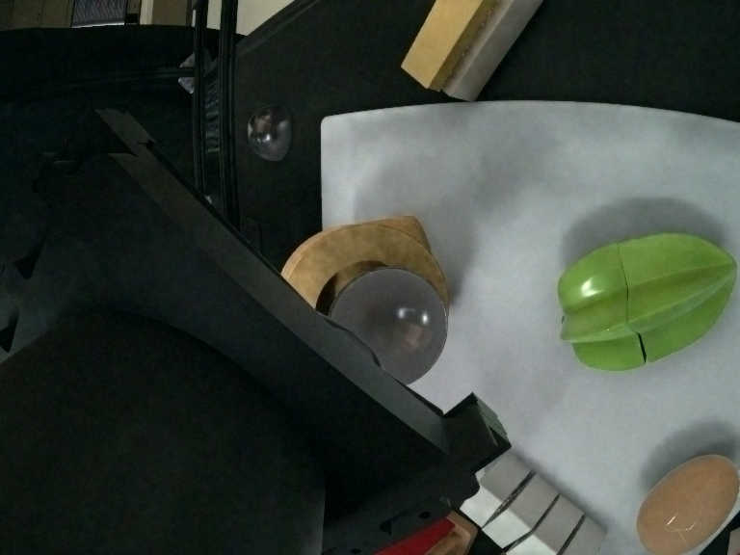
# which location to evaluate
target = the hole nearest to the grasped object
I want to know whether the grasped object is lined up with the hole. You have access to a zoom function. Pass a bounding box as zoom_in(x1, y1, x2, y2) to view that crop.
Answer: zoom_in(280, 220, 460, 400)
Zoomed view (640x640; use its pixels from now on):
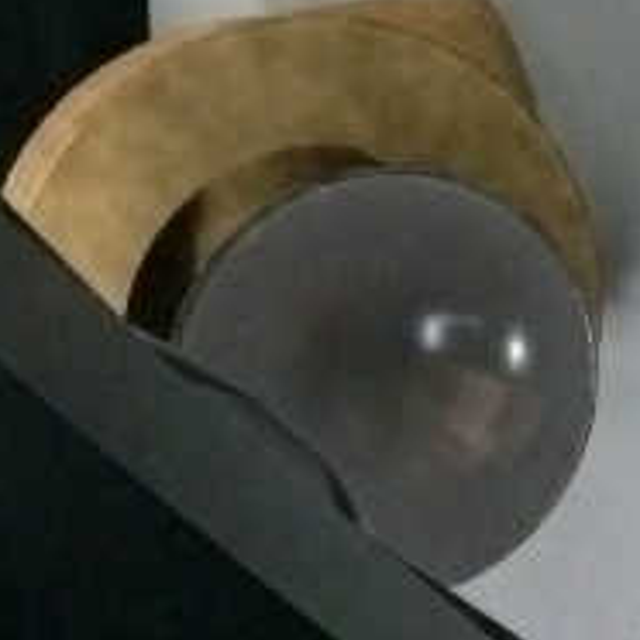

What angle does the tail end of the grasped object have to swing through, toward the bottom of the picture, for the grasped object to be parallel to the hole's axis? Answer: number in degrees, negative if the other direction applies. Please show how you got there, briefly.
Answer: Leading end at (337, 353)
20 mm back along its center line: (378, 382)
If it were straight, that would be at (389, 390)
The difference has a component of 9.4 px toward the top of the picture
At about 8.12 px/mm, that's 9.4 / 8.12 = 1.2 mm
Its tail end leans asin(1.2 / 20) = 3° that way, so its leading end points toward the bottom of the picture
=> 3

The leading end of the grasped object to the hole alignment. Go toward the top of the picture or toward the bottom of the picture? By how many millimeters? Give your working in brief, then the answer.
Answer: Leading end at (337, 353), hole at (320, 339)
Gap along the axis ≈ 0.6 mm
Pushed straight in, it lands at (336, 352)
Its miss has a component of 14.4 px toward the bottom of the picture
Scale that way ≈ 7.29 px/mm
Offset = 14.4 / 7.29 = 2.0 mm
=> up, 2.0 mm

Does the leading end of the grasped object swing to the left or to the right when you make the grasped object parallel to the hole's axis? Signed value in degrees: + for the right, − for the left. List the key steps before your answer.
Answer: Leading end at (337, 353)
20 mm back along its center line: (378, 382)
If it were straight, that would be at (389, 390)
The difference has a component of 11.4 px to the left
At about 7.99 px/mm, that's 11.4 / 7.99 = 1.4 mm
Its tail end leans asin(1.4 / 20) = 4° that way, so its leading end points to the right
=> -4
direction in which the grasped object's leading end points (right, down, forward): [-0.23, -0.06, 0.97]
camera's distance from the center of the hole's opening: 17.0 cm
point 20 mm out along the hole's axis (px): (370, 375)
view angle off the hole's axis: 21°
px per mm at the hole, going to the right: 7.2
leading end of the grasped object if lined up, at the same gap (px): (321, 340)
